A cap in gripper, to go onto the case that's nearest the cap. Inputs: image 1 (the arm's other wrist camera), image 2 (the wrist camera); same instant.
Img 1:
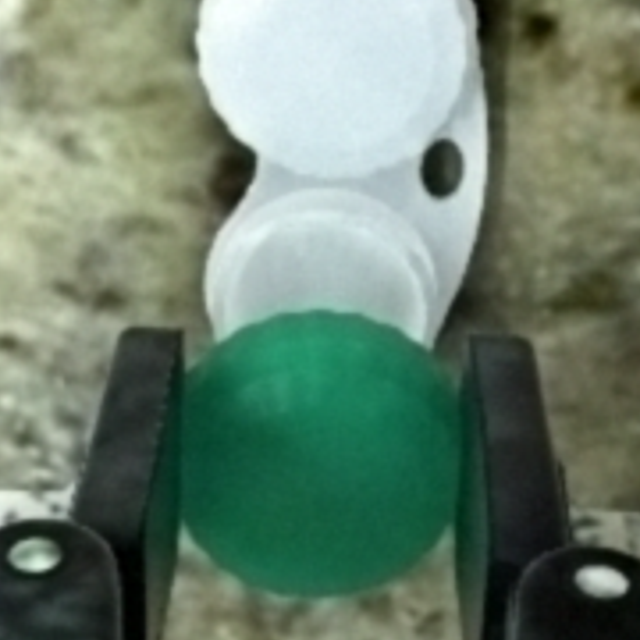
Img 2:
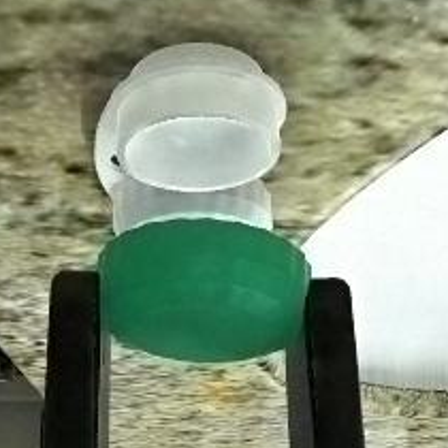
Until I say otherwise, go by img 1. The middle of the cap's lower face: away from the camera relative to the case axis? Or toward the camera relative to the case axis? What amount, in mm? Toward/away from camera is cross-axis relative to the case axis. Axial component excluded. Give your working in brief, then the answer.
Img 1: leading end at [315, 436], case at [324, 316]
Img 2: leading end at [204, 271], case at [198, 155]
Let g be the gap along the axis, d the offset away from img 1's camera, and s the offset to the right in img 1
s ≈ -0.1 mm
In img 1 it looks 12.8 mm out along the axis: 0.42 g + 0.91 d = 12.8
In img 2 it looks 17.2 mm out along the axis: 0.88 g - 0.48 d - 0.03 s = 17.2
Solving: g = 21.7 mm, d = 4.0 mm
Final answer: away, 4.0 mm
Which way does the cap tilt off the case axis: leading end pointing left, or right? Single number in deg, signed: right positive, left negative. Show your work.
Leading end at [315, 436]
10 mm back along its center line: [319, 494]
If it were straight, that would be at [312, 485]
The difference has a component of 7.8 px right
At about 9.93 px/mm, that's 7.8 / 9.93 = 0.8 mm
Its rear end leans asin(0.8 / 10) = 5° that way, so its leading end points left
Final answer: -5
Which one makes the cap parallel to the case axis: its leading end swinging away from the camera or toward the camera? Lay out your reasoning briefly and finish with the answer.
Leading end at [315, 436]
10 mm back along its center line: [319, 494]
If it were straight, that would be at [312, 485]
The difference has a component of 9.2 px away from the camera
At about 8.71 px/mm, that's 9.2 / 8.71 = 1.1 mm
Its rear end leans asin(1.1 / 10) = 6° that way, so its leading end points toward the camera
Final answer: away
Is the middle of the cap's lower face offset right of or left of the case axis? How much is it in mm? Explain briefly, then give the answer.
Leading end at [315, 436], case at [324, 316]
Gap along the axis ≈ 21.9 mm
Pushed straight on, it lands at [321, 347]
Its miss has a component of 1.0 px left
Scale that way ≈ 8.42 px/mm
Offset = 1.0 / 8.42 = 0.1 mm
Final answer: left, 0.1 mm
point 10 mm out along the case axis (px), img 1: [321, 353]
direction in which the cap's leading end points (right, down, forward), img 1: [-0.03, -0.43, 0.90]
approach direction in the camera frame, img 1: [0.04, -0.33, 0.94]
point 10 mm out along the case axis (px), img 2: [200, 210]
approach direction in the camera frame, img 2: [-0.03, -0.91, 0.42]
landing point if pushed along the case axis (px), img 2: [200, 143]
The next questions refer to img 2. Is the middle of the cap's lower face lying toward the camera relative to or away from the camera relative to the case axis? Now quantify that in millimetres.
toward, 4.1 mm
